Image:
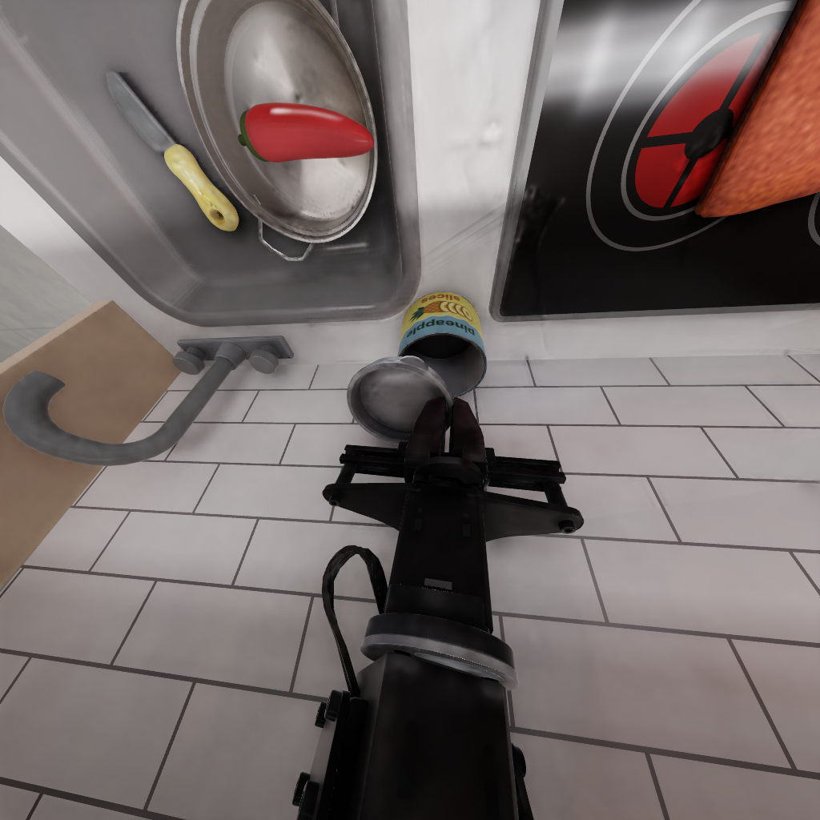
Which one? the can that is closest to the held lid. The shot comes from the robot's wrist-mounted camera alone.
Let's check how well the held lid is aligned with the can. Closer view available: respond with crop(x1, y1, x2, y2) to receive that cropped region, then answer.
crop(270, 270, 530, 530)
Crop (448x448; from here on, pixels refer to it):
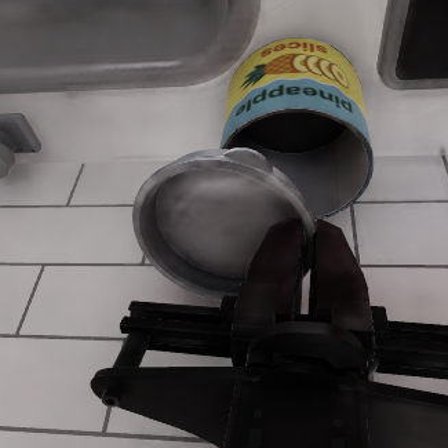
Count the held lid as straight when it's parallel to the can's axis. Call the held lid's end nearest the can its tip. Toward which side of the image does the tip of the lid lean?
Right
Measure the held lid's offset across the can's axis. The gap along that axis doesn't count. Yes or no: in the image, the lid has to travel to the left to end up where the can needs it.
No
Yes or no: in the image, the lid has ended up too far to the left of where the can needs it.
Yes
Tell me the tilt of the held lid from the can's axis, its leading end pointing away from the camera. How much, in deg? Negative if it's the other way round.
10.4
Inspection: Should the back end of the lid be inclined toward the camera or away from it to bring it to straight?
The back end should be inclined 10.4° away from the camera.
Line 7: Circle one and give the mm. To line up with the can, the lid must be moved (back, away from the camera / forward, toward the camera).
Back, away from the camera, 3.0 mm
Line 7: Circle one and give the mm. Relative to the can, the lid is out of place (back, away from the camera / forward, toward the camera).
Forward, toward the camera, 3.0 mm
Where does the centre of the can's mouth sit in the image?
(292, 173)
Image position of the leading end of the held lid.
(228, 220)
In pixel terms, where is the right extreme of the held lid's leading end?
(309, 230)
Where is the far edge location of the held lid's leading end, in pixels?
(227, 274)
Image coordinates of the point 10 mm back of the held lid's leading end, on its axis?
(222, 237)
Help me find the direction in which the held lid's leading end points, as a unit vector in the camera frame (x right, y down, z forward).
[0.17, -0.66, 0.73]
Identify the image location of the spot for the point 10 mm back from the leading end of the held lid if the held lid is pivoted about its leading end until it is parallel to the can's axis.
(225, 241)
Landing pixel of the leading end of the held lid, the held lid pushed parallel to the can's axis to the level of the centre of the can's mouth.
(235, 165)
